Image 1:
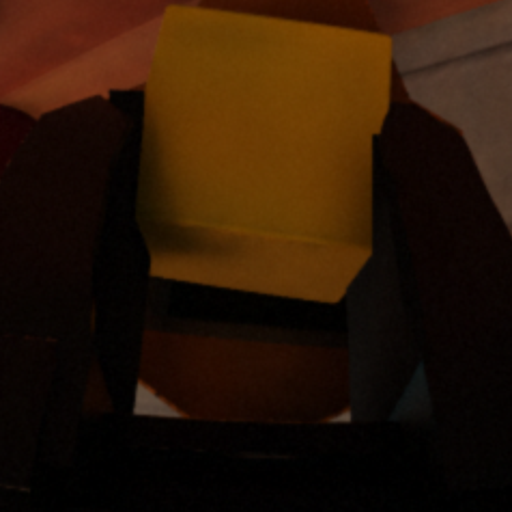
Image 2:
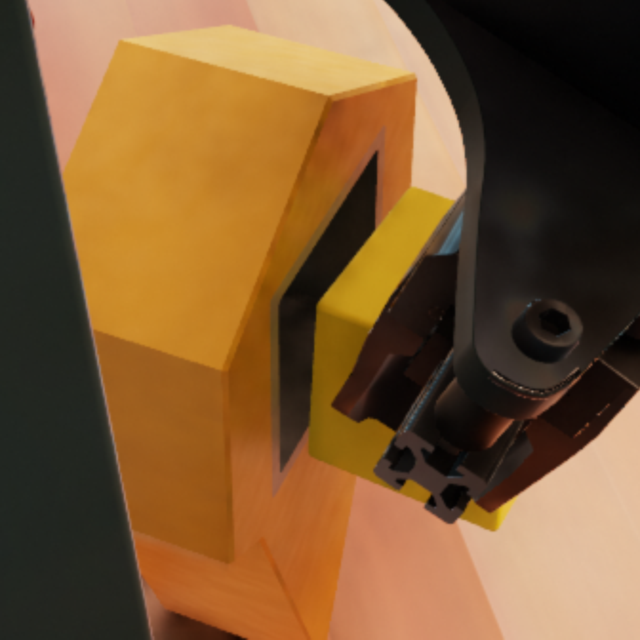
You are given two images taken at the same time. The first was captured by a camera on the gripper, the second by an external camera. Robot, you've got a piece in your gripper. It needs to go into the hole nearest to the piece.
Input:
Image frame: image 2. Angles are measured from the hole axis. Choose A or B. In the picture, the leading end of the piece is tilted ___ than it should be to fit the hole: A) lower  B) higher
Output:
B
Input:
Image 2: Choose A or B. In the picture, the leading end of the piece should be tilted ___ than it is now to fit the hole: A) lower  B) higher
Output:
A
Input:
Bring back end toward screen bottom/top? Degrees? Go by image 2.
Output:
Toward screen top, 4°
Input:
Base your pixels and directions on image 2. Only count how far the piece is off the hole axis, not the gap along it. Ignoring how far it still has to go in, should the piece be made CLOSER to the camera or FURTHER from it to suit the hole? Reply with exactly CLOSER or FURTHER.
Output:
CLOSER
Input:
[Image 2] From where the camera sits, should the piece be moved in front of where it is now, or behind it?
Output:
in front
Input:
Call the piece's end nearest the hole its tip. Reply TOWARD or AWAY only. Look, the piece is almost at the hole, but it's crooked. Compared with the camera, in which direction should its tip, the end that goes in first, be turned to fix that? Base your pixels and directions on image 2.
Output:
TOWARD
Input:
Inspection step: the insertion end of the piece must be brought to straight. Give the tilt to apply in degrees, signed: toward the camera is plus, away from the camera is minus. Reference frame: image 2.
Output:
2°
